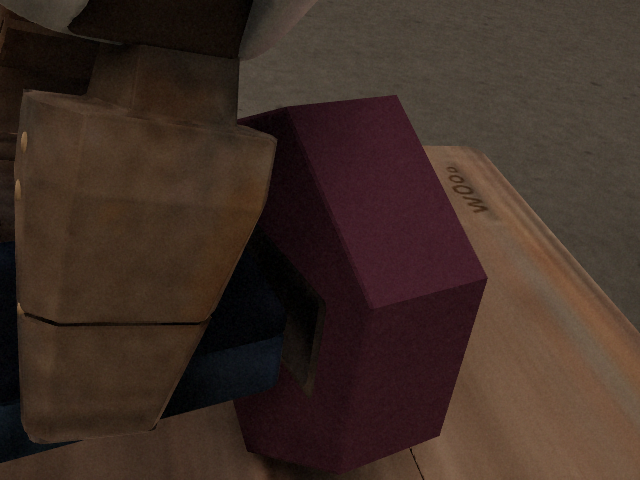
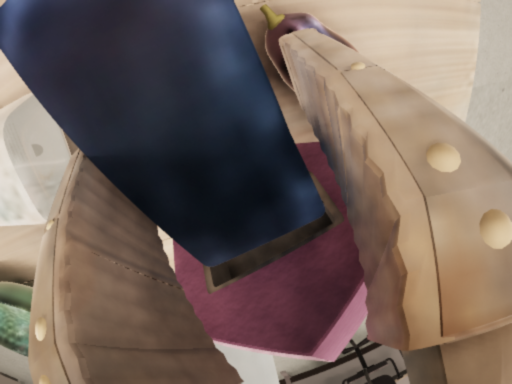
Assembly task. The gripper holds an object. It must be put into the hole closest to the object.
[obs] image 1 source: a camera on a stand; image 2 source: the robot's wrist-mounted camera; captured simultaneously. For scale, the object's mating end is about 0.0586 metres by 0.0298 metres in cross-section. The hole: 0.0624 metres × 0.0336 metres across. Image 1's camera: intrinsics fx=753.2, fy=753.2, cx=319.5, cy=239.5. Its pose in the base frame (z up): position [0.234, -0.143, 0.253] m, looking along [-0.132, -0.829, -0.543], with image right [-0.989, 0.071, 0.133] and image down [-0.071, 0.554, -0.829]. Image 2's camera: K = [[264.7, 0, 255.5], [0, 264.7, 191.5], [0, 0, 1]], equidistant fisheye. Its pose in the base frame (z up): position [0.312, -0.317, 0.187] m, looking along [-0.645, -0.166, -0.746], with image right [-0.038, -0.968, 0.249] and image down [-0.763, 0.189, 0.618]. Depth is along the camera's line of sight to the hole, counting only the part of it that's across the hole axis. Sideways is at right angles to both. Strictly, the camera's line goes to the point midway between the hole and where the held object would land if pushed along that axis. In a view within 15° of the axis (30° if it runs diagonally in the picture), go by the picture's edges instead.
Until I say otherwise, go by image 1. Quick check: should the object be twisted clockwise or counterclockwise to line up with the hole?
counterclockwise
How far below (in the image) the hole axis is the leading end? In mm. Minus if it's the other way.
1
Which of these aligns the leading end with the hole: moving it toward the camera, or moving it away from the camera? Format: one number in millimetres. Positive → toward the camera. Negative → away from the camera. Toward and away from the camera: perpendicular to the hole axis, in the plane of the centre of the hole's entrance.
2
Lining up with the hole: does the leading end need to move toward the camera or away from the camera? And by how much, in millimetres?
toward, 2 mm
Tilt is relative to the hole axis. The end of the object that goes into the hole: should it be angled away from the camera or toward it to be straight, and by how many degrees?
Away from the camera, 4°
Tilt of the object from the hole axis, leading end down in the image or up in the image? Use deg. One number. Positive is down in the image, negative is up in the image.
2
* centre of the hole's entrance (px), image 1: [264, 287]
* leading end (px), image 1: [250, 292]
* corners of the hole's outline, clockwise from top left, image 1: [227, 195], [319, 301], [305, 389], [221, 275]
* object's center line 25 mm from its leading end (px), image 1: [174, 307]
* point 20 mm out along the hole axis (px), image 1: [206, 300]
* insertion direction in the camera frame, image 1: [0.86, -0.18, 0.48]
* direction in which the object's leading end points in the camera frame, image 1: [0.89, -0.15, 0.43]
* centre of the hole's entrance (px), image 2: [262, 230]
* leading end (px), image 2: [259, 221]
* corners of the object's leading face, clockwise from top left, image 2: [205, 223], [302, 175], [326, 216], [210, 269]
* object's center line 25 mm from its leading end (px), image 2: [234, 185]
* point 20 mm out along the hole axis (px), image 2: [240, 206]
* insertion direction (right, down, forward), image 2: [0.46, 0.60, 0.65]
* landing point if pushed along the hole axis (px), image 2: [263, 225]
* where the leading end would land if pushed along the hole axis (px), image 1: [262, 290]
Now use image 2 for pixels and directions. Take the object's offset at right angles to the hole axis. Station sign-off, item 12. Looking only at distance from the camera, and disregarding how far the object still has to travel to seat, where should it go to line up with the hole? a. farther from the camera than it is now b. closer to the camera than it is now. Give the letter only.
b
